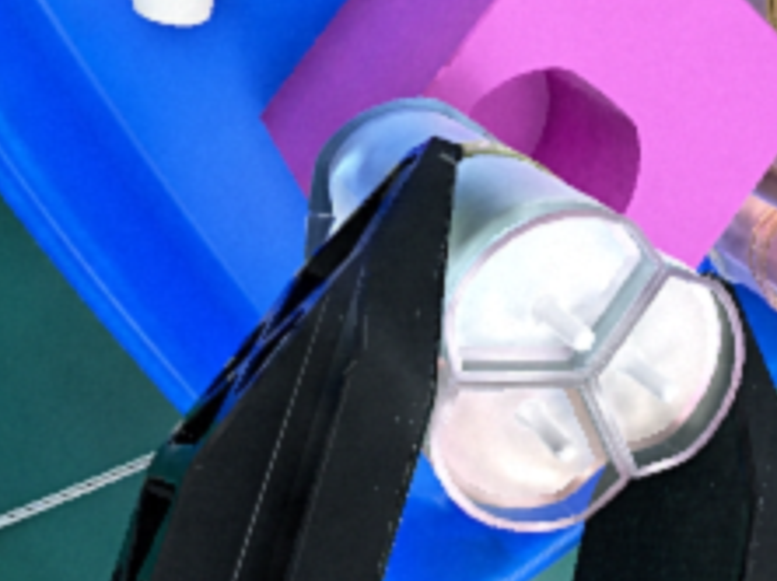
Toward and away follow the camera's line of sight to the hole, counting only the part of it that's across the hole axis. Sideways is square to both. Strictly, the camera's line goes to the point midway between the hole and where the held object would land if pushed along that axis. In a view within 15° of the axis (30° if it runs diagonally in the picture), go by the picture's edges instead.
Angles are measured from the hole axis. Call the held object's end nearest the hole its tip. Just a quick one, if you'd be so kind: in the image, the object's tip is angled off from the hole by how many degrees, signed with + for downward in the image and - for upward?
+3.2°
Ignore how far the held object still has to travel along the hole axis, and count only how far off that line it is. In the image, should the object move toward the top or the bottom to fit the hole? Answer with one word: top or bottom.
top
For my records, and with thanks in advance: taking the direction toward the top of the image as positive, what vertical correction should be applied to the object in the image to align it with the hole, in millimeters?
+19 mm
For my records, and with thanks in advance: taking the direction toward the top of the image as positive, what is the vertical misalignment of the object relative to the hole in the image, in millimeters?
-19 mm
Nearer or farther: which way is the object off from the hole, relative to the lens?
Nearer
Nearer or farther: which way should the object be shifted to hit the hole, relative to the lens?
Farther
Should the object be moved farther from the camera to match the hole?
Yes
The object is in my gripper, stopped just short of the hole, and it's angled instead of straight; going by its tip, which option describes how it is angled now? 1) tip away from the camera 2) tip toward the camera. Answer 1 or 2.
1
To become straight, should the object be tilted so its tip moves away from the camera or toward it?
It should be tilted so its tip moves toward the camera.
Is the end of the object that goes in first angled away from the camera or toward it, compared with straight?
away
